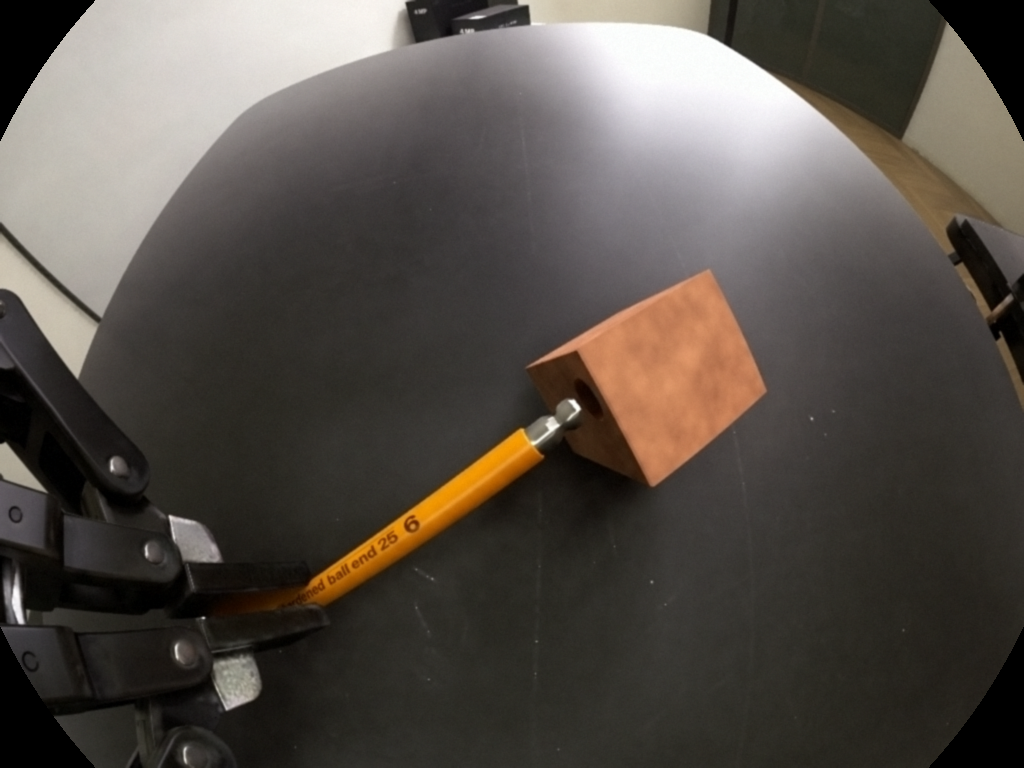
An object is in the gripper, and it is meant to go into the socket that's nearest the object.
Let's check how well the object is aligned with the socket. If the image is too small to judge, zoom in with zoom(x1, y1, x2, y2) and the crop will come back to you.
zoom(460, 310, 640, 490)
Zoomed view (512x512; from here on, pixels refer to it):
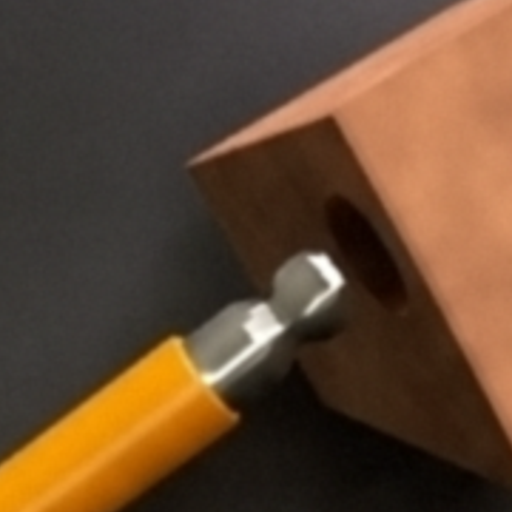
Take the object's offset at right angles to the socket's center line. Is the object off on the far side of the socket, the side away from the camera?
No
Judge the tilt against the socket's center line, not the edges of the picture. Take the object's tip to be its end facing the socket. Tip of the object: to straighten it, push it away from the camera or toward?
Away
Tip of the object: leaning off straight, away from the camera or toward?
Toward
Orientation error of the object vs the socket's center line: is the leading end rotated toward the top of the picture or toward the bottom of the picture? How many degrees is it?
Up, 4.9°
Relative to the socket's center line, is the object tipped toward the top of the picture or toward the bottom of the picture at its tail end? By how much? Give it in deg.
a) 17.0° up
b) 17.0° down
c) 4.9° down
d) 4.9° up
c
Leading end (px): [341, 275]
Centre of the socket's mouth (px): [365, 254]
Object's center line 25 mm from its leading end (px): [59, 486]
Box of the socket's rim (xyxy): [323, 192, 408, 315]
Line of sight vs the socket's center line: 73.2°
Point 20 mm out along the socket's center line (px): [131, 401]
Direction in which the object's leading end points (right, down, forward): [0.79, -0.61, -0.09]
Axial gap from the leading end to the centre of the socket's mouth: 3 mm
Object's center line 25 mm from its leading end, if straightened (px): [28, 470]
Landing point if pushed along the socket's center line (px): [380, 250]
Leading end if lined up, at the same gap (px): [327, 278]
